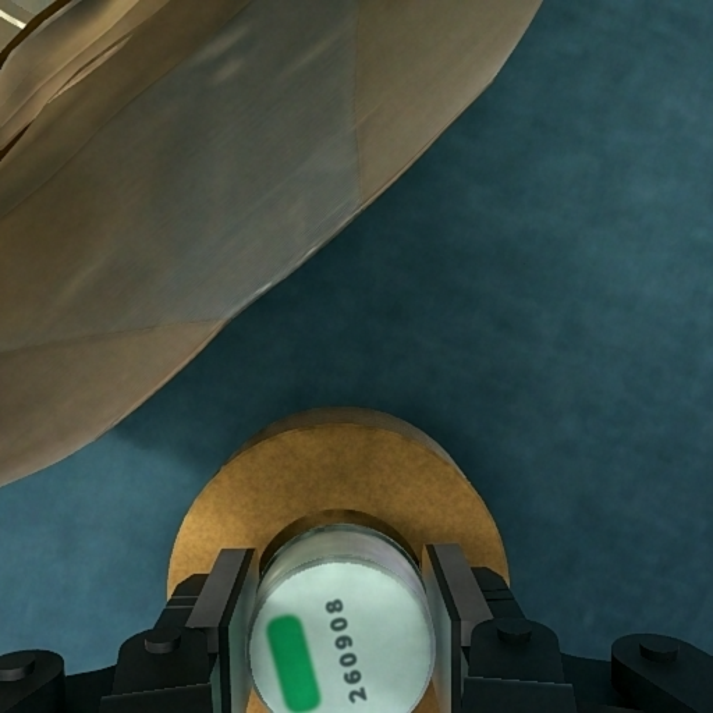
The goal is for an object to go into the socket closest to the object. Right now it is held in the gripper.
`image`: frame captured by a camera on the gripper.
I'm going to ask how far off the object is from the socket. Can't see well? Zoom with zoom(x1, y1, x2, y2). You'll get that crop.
zoom(170, 383, 500, 713)
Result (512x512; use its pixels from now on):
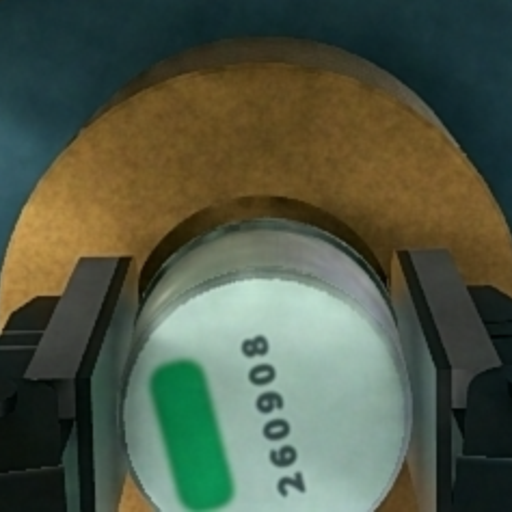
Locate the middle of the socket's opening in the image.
[262, 328]
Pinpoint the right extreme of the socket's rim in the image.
[396, 331]
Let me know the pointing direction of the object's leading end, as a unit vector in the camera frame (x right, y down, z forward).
[-0.01, -0.04, 1.00]
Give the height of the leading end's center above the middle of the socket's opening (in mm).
13.2
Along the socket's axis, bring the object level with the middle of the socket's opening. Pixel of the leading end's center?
[266, 313]
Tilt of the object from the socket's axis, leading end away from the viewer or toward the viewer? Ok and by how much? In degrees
1 degree away
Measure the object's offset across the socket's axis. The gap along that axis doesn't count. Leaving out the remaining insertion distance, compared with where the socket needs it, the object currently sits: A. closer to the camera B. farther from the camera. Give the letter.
A
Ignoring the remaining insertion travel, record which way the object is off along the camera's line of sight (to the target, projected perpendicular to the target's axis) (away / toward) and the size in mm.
Toward, 2.0 mm
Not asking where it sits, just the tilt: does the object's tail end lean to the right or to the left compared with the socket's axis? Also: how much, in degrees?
0 degrees
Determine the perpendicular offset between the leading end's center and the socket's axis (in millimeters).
2.1
